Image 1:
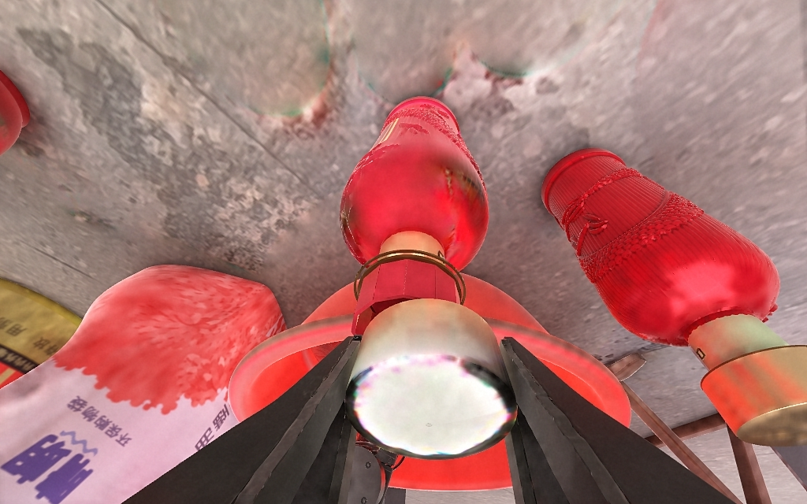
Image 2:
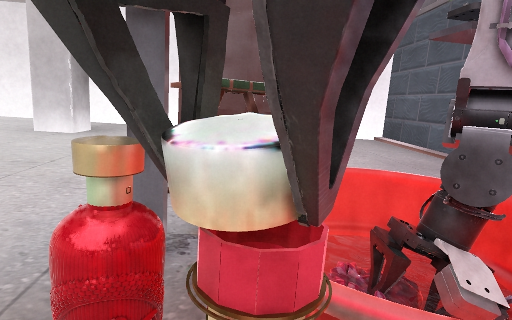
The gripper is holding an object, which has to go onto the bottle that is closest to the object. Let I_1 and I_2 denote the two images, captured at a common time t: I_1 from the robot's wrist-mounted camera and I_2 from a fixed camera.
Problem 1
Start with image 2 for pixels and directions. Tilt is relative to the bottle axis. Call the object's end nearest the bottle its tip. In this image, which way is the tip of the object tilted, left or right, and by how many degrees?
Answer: Right, 5.2 degrees
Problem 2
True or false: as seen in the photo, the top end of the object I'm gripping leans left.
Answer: True
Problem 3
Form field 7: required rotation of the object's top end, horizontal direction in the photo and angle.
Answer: Right, 5.2°
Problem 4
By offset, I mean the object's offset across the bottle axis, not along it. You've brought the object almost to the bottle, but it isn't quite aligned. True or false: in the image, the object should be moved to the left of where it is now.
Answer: False
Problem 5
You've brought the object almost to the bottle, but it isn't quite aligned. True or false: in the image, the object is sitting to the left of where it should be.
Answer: True
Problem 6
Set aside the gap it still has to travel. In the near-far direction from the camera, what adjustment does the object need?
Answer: Move it nearer the camera.
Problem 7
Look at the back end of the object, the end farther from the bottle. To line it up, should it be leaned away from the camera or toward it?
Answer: Away
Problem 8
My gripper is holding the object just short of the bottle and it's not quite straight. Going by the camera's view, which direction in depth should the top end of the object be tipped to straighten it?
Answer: Away from the camera
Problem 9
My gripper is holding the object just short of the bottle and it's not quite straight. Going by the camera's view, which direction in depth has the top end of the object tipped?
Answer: Toward the camera
